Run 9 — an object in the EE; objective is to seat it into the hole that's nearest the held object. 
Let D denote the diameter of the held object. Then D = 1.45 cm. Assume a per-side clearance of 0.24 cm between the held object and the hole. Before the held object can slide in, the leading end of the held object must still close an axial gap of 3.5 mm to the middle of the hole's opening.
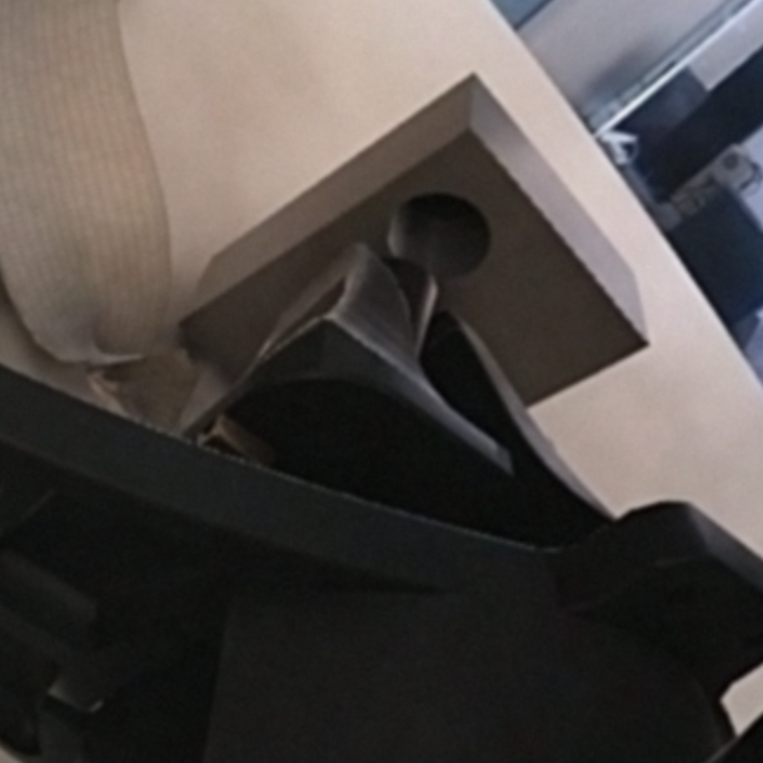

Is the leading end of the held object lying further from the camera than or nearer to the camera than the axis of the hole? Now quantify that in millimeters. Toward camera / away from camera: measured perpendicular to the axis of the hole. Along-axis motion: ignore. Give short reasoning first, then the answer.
Leading end at (398, 285), hole at (439, 237)
Gap along the axis ≈ 3.5 mm
Pushed straight in, it lands at (400, 274)
Its miss has a component of 41.5 px further from the camera
Scale that way ≈ 4.32 px/mm
Offset = 41.5 / 4.32 = 9.6 mm
=> 9.6 mm further

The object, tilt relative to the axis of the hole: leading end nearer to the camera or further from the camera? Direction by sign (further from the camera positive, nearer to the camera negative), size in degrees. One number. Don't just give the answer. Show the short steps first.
If it were straight, the object would be seen about 38° from end-on
It's seen about 45° from end-on
Its tail end leans 45 - 38 = 7° further from the camera, so its leading end points nearer to the camera
=> -7

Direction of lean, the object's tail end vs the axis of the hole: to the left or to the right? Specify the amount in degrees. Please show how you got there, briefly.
Leading end at (398, 285)
10 mm back along its center line: (386, 322)
If it were straight, that would be at (392, 318)
The difference has a component of 5.1 px to the left
At about 5.59 px/mm, that's 5.1 / 5.59 = 0.9 mm
Its tail end leans asin(0.9 / 10) = 5° that way, so its leading end points to the right
=> 5 degrees left
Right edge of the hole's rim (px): (490, 245)
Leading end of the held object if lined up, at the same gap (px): (437, 248)
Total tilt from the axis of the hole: 9 degrees
